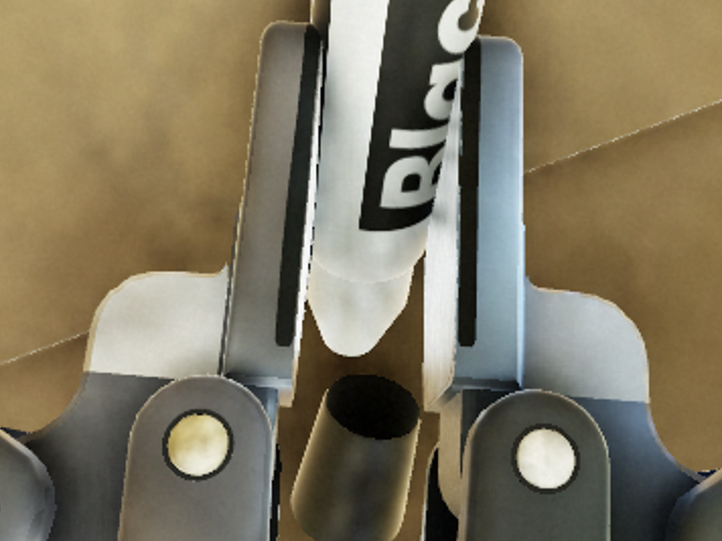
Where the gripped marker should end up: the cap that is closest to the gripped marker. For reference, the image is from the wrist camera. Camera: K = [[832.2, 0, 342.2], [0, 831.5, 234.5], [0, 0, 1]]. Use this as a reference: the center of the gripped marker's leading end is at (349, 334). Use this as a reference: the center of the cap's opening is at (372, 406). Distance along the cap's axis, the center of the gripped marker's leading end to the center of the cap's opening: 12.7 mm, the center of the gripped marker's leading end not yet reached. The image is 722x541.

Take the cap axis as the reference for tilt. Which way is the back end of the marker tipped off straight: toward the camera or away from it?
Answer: The back end is tipped toward the camera.

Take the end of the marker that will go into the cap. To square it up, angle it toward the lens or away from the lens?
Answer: Toward the lens

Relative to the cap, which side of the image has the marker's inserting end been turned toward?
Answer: Right

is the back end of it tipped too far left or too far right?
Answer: left

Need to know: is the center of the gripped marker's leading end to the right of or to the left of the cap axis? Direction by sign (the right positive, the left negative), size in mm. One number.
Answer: -6

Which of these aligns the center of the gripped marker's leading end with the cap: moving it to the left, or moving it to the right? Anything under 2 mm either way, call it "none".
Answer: right
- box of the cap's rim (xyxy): [325, 375, 418, 440]
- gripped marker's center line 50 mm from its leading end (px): (392, 28)
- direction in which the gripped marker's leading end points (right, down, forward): [-0.09, 0.73, 0.68]
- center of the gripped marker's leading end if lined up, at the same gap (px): (388, 341)
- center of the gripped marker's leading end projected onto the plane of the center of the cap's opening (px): (335, 400)
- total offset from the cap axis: 6 mm
